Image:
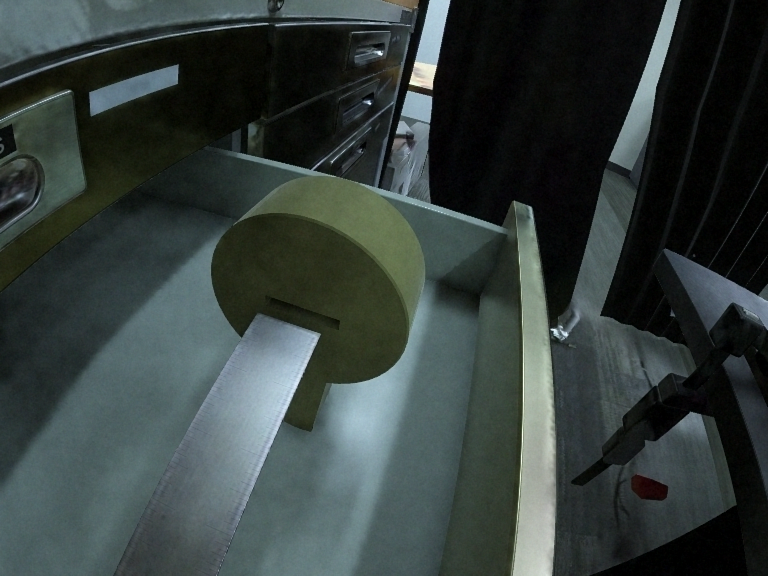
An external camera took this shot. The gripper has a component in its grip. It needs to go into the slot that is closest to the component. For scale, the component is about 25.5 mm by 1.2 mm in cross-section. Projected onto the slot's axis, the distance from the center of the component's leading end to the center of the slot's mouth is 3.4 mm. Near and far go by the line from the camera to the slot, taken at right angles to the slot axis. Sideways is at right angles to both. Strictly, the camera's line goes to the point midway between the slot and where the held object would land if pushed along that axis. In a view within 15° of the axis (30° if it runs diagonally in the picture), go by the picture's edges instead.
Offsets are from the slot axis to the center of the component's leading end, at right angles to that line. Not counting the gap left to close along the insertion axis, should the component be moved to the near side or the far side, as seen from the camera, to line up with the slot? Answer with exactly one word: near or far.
near
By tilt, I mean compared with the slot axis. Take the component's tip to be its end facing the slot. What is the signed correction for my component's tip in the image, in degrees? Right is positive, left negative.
3°
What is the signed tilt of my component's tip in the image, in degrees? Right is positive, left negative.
-3°
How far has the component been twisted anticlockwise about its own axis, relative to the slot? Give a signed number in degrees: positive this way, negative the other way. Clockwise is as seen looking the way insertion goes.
-2
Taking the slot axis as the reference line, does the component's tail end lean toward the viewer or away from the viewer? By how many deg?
Away, 2 deg
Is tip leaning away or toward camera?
toward
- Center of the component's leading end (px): x=288, y=323
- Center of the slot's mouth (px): x=301, y=312
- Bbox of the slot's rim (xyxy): [265, 295, 340, 330]
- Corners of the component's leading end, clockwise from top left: x=257, y=311, x=321, y=333, x=321, y=335, x=257, y=314
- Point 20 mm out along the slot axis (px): x=277, y=351
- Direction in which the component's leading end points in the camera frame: [0.22, -0.63, 0.74]
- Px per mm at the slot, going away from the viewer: 1.8
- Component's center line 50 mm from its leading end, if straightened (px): x=221, y=434
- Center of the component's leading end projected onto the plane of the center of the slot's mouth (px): x=292, y=317
